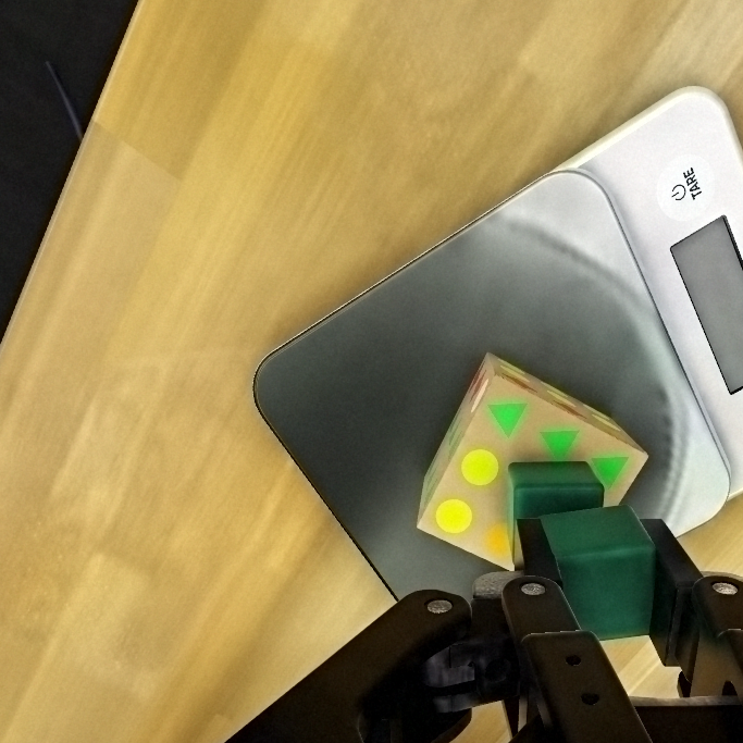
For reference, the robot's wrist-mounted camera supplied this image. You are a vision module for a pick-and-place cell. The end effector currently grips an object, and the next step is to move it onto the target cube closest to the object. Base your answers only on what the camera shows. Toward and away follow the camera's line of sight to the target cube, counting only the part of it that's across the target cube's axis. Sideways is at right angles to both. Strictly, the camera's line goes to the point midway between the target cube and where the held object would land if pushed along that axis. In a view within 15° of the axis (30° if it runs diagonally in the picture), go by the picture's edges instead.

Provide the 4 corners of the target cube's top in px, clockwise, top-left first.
(514, 486), (605, 485), (599, 567), (513, 569)
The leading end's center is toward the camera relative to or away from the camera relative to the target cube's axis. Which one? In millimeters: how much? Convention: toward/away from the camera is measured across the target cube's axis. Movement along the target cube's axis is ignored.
4.5 mm away
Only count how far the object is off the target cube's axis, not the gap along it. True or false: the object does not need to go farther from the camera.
True
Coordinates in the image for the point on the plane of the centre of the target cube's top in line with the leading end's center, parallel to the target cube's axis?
(578, 535)
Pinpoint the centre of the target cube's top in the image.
(558, 528)
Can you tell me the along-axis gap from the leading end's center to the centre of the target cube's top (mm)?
10.5
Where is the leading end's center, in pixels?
(585, 550)
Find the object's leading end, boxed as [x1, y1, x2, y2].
[534, 501, 633, 596]
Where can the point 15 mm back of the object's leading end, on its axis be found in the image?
(595, 577)
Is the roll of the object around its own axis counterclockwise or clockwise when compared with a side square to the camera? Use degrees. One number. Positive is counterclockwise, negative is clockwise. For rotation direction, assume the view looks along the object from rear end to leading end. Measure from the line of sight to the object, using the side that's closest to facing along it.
-15
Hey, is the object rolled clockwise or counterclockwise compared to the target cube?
counterclockwise
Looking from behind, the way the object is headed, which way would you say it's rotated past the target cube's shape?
Counterclockwise.
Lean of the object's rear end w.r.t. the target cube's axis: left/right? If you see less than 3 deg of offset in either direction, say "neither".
neither
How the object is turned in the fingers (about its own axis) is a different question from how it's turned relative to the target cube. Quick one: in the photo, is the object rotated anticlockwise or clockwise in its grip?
It's rotated anticlockwise in its grip.
